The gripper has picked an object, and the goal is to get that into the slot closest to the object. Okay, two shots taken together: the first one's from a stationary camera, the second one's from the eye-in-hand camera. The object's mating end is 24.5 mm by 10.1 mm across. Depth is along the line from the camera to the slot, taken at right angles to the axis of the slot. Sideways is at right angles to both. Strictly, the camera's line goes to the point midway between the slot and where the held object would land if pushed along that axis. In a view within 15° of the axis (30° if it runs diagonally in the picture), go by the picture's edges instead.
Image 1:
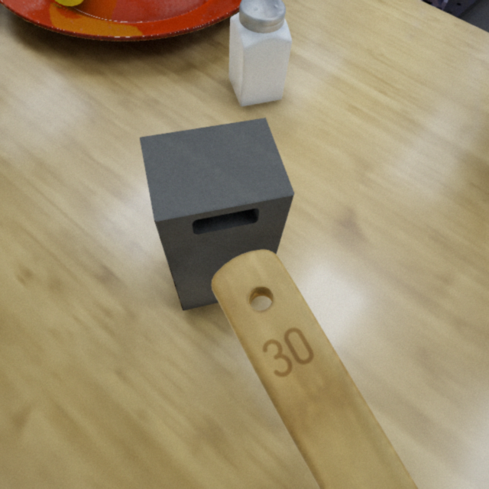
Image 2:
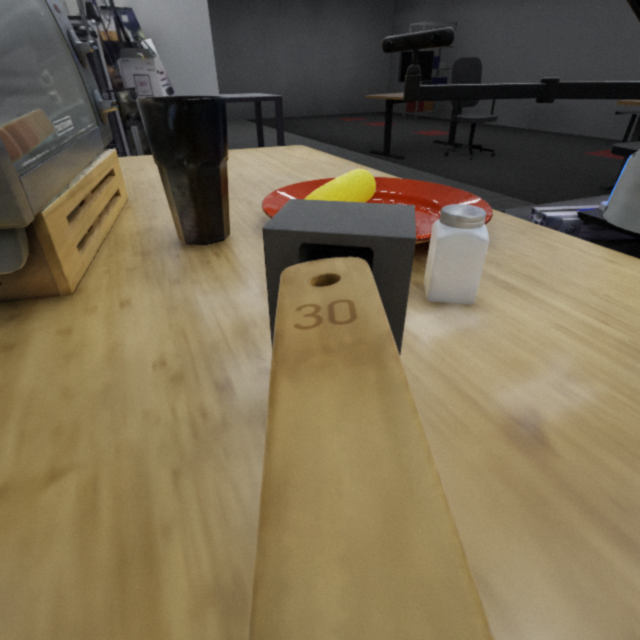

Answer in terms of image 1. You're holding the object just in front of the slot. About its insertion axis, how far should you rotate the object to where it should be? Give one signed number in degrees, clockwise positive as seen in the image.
+7.9°
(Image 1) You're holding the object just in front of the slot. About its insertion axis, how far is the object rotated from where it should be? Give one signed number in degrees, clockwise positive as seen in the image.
-7.9°
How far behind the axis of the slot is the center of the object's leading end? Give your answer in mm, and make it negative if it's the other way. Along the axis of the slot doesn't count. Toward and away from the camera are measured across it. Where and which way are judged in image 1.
-4.0
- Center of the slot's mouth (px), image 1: (226, 221)
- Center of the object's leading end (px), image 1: (237, 260)
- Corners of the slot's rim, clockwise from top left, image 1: (191, 220), (259, 207), (257, 222), (193, 235)
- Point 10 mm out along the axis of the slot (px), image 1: (232, 244)
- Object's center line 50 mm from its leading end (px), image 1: (315, 399)
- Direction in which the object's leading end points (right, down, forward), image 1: [-0.46, -0.79, 0.40]
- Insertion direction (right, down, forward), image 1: [-0.25, -0.87, 0.43]
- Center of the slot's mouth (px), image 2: (335, 260)
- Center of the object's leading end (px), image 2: (324, 271)
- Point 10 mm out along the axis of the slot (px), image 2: (330, 272)
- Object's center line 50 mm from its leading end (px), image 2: (336, 379)
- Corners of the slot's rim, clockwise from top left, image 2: (298, 242), (374, 247), (371, 278), (299, 272)
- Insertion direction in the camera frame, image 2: [0.19, -0.52, 0.84]
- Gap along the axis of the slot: 18.0 mm
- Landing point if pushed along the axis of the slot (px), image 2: (334, 249)
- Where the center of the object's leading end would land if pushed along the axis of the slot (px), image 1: (225, 216)
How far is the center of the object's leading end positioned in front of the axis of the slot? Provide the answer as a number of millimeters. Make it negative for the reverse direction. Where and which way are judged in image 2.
3.6
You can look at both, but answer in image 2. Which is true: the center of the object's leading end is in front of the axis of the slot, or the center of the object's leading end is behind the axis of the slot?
In front
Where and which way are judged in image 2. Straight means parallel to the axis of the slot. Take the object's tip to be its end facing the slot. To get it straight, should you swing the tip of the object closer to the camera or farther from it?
closer
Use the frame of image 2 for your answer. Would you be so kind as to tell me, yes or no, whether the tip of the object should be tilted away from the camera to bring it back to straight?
No
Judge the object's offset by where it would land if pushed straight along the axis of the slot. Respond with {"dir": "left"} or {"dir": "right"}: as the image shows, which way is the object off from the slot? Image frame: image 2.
{"dir": "left"}
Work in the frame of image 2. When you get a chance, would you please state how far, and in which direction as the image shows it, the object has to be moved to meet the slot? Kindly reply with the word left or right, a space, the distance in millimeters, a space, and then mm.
right 1.8 mm
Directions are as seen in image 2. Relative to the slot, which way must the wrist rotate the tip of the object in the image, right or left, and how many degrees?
Right, 11.5 degrees
